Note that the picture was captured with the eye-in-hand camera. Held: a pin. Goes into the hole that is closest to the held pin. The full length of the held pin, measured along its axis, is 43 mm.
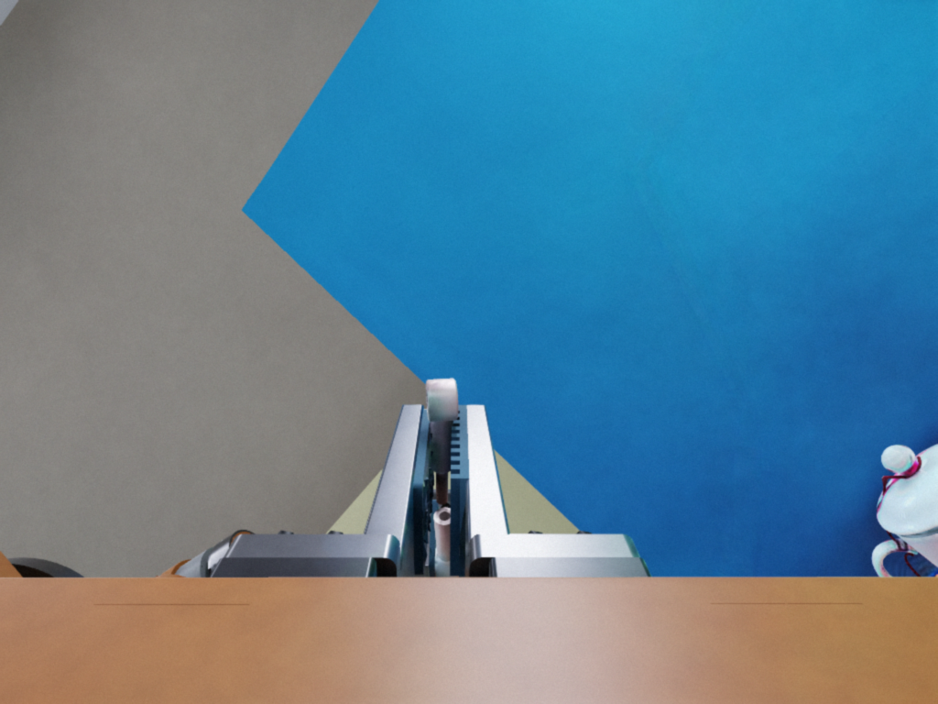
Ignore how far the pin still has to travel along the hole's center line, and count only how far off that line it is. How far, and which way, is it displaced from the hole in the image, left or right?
1 mm left
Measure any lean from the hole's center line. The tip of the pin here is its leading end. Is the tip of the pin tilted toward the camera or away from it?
toward
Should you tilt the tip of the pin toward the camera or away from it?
away
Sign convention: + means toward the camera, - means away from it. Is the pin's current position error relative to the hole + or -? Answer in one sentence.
The error is +.
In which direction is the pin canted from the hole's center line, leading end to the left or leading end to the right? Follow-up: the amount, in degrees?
0°
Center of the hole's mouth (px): [444, 516]
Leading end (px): [441, 500]
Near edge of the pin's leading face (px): [441, 505]
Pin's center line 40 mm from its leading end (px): [441, 393]
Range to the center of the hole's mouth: 18.8 cm
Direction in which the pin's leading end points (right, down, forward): [-0.02, 0.80, 0.60]
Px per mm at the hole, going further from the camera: 2.8
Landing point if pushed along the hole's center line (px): [441, 521]
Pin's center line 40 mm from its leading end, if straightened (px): [442, 396]
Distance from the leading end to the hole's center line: 2 mm
